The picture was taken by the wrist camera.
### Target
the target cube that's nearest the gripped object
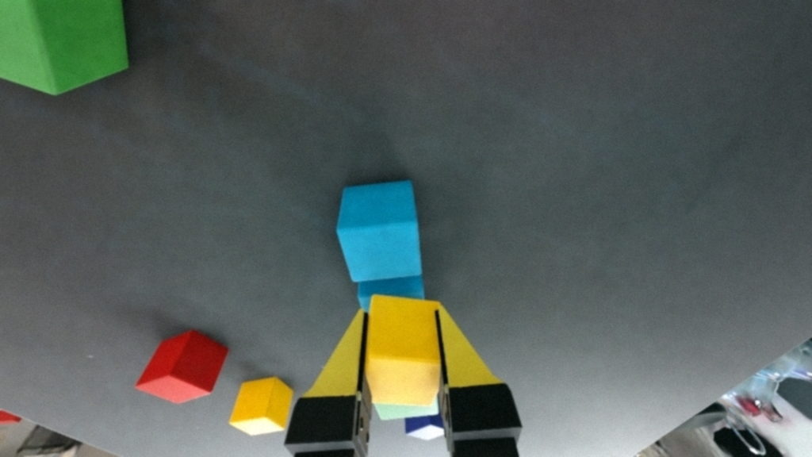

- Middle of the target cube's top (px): [394, 312]
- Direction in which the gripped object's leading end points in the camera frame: [-0.05, -0.54, 0.84]
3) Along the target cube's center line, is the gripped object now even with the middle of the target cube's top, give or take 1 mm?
No
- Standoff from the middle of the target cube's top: 7 mm
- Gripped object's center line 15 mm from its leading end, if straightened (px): [402, 352]
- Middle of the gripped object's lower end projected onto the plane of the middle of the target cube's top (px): [399, 307]
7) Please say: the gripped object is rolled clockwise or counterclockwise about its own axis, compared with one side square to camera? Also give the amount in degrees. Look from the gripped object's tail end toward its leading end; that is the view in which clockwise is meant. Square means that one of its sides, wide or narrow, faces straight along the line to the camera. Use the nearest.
12° clockwise
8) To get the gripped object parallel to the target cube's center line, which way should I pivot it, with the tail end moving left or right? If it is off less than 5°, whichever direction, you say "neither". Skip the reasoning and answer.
neither
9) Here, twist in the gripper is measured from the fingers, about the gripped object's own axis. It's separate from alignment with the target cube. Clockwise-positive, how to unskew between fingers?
-16°
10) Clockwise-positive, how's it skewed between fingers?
+16°
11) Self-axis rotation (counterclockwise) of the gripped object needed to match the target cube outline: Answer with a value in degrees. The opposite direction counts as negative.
17
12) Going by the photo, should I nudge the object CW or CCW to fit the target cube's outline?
Nudge it 17° CCW.
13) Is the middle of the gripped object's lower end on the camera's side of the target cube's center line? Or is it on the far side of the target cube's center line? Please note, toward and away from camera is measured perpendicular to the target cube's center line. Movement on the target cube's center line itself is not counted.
Camera's side
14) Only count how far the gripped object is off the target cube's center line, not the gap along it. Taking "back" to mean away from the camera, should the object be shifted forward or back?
back
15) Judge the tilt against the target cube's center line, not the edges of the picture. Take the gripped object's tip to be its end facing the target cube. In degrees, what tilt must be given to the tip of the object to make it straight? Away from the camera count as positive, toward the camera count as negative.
-8°
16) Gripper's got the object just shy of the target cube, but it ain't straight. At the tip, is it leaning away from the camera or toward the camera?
Away
